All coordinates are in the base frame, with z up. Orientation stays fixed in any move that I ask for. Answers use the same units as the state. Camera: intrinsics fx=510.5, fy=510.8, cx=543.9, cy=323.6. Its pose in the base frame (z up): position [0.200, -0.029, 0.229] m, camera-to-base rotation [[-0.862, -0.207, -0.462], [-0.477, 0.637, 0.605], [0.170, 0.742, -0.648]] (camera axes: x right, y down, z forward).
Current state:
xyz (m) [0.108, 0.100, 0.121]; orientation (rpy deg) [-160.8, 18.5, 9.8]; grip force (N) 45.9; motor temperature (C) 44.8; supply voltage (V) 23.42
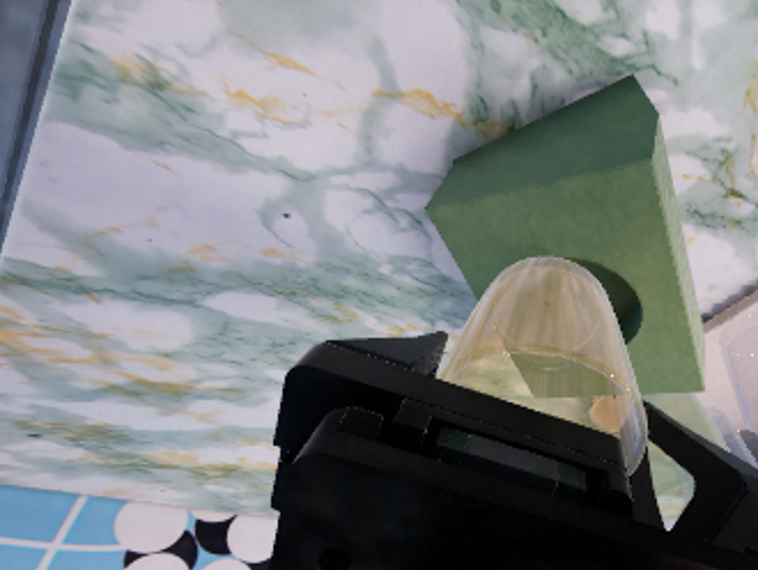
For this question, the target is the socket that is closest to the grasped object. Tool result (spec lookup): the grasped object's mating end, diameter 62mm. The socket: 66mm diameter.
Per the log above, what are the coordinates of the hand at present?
[0.108, 0.100, 0.121]
